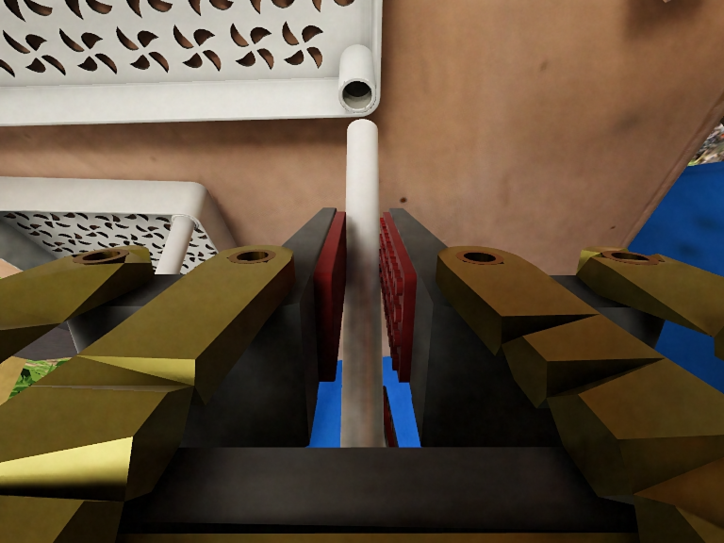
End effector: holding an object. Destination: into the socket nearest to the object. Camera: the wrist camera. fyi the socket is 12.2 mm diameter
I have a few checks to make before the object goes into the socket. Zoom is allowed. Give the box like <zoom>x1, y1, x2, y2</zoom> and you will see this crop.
<zoom>310, 60, 470, 220</zoom>
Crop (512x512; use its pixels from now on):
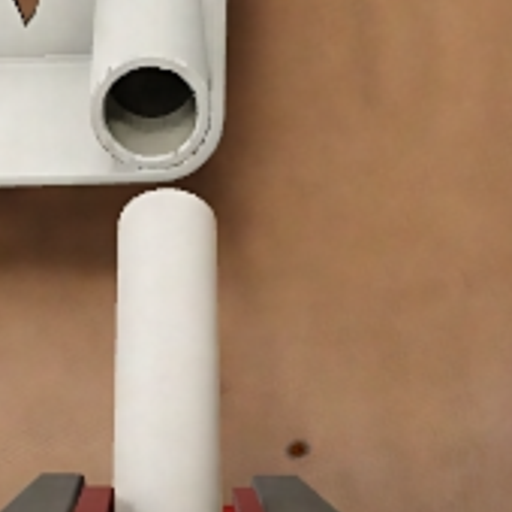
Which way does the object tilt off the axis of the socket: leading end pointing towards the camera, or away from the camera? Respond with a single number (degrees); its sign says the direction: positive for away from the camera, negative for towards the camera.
-9
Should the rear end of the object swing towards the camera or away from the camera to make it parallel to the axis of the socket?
Towards
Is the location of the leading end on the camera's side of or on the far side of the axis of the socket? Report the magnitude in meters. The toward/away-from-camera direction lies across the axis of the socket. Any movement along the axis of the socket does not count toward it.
0.0022 m to the far side
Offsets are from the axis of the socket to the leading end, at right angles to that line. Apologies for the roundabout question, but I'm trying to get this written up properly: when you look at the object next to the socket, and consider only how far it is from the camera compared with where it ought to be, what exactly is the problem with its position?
It's too far from the camera
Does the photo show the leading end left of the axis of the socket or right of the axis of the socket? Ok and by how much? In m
0.0021 m right
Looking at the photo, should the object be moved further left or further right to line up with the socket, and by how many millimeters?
Further left, 2.1 mm
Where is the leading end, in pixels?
(167, 225)
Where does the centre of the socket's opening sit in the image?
(150, 115)
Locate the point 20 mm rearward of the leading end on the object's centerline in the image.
(167, 359)
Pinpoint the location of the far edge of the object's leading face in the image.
(167, 261)
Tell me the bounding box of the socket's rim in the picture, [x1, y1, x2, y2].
[104, 68, 197, 158]
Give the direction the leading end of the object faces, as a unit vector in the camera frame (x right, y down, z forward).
[0.00, -0.94, 0.35]
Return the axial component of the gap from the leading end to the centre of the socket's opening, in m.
0.0189
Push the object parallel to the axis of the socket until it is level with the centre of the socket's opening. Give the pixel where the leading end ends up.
(166, 131)
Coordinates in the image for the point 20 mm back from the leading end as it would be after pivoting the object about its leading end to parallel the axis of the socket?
(168, 341)
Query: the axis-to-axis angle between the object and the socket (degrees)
9
